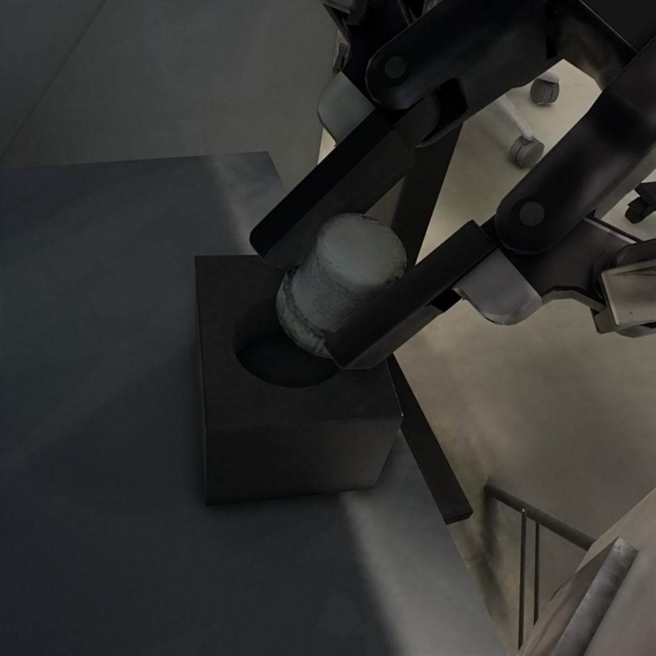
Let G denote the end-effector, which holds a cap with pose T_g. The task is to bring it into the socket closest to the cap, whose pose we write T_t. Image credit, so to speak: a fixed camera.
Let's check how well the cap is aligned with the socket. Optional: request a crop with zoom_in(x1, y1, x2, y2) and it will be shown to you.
zoom_in(140, 190, 420, 470)
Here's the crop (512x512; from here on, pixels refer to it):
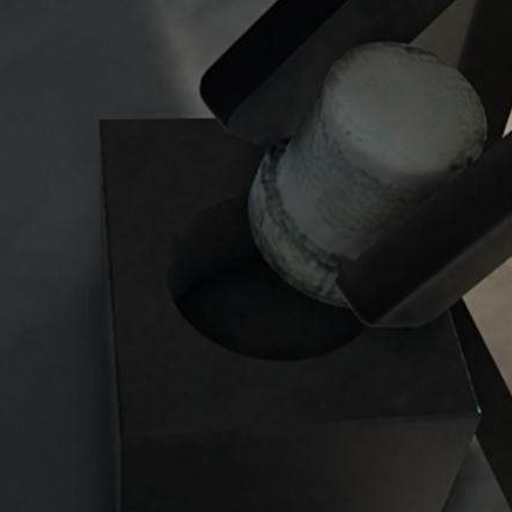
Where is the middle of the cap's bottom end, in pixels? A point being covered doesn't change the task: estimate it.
(342, 224)
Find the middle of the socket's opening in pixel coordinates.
(275, 272)
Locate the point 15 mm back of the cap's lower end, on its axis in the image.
(380, 155)
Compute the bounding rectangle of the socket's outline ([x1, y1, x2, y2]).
[165, 193, 382, 360]
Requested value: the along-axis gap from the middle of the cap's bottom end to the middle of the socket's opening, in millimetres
5.1 mm
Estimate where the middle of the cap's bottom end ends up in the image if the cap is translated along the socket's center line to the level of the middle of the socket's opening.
(336, 250)
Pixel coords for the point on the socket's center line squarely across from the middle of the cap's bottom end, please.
(279, 245)
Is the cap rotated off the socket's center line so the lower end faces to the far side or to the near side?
Far side
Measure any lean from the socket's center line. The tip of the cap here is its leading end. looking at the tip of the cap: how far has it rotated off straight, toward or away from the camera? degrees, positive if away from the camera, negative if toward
+7°
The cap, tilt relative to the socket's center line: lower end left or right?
Left
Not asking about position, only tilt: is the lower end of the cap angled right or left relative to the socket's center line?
Left
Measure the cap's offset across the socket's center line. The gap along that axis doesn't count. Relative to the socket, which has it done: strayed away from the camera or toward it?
away
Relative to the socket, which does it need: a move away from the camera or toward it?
toward
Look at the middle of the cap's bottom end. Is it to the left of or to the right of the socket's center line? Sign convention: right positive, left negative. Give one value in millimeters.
+7.4
